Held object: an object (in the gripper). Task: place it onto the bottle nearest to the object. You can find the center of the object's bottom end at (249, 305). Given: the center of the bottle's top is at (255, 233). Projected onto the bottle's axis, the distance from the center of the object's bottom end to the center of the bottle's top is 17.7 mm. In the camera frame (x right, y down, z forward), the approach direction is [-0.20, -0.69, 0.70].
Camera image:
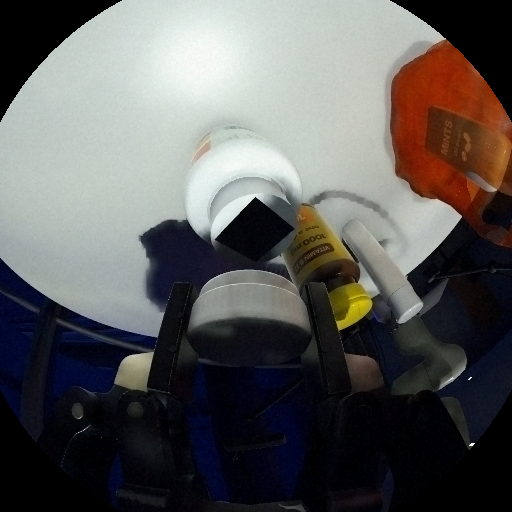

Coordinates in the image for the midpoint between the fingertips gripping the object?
(249, 299)
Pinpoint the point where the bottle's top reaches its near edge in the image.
(247, 194)
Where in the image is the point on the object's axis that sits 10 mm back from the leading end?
(249, 329)
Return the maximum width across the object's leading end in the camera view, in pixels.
101 px
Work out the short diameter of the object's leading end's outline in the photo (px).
59 px
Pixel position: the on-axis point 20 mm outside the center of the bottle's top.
(269, 276)
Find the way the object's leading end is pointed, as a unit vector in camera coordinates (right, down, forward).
[-0.01, -0.66, 0.75]
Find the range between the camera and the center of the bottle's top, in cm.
7.1 cm
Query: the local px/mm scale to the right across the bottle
2.8
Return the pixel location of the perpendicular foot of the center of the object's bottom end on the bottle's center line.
(268, 270)
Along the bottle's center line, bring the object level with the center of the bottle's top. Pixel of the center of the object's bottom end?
(241, 269)
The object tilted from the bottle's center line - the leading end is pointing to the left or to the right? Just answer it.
Right
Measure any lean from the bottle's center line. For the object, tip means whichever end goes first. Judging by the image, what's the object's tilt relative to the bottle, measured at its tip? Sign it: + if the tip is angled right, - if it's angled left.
11°
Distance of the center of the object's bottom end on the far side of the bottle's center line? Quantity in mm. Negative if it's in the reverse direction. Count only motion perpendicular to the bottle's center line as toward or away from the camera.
16.4
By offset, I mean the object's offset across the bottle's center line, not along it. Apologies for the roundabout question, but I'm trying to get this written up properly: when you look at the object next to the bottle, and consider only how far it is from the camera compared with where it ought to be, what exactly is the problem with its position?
It's too far from the camera
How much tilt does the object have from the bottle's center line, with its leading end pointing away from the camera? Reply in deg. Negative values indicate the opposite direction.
5
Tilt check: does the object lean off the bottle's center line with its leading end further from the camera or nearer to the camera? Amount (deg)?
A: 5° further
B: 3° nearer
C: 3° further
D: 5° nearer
A
